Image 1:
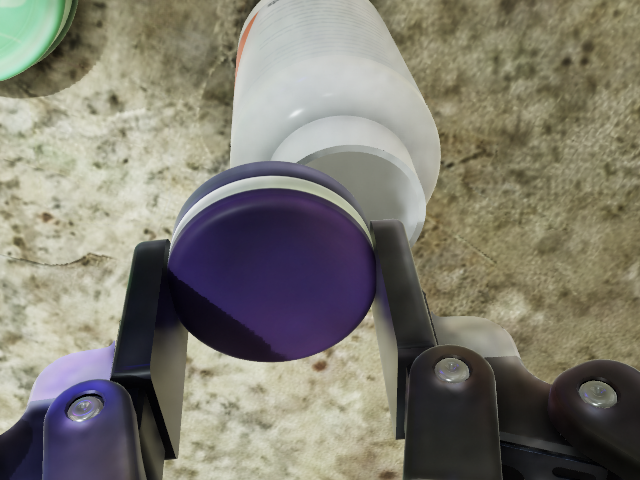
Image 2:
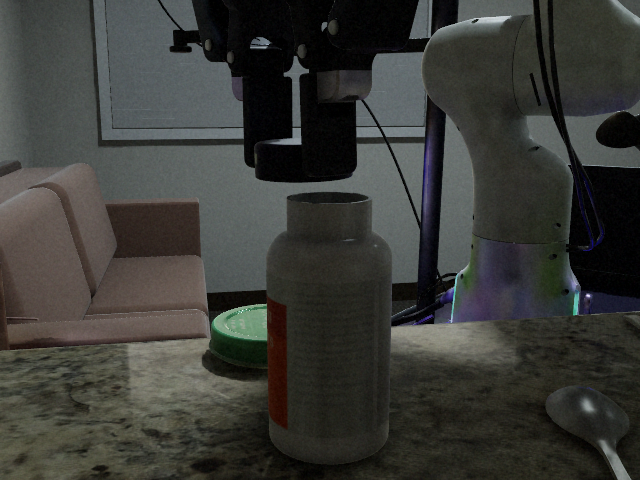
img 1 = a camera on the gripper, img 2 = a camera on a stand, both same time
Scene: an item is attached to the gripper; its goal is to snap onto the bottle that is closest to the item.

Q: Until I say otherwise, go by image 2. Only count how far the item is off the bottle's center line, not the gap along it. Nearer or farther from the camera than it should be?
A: farther
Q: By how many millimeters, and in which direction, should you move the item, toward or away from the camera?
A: 12 mm toward the camera
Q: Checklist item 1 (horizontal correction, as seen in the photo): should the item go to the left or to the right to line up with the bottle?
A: Right
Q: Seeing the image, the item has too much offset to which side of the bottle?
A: The left
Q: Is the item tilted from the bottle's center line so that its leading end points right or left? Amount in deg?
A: 1° right
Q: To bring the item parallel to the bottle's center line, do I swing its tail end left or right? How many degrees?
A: 1° right
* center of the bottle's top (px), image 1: (346, 217)
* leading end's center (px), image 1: (272, 246)
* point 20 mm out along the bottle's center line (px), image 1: (357, 273)
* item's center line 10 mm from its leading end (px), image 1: (273, 276)
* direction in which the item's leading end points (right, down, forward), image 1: [-0.07, -0.58, 0.81]
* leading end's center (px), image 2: (304, 176)
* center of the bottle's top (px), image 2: (329, 197)
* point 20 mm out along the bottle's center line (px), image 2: (329, 146)
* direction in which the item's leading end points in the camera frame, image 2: [0.02, 0.98, 0.21]
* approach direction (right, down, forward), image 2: [0.00, 0.98, 0.20]
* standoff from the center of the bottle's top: 7 mm
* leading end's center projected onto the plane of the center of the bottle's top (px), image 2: (304, 193)
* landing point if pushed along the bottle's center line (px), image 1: (271, 227)
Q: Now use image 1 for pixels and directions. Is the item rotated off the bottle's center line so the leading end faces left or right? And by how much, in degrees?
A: 0°
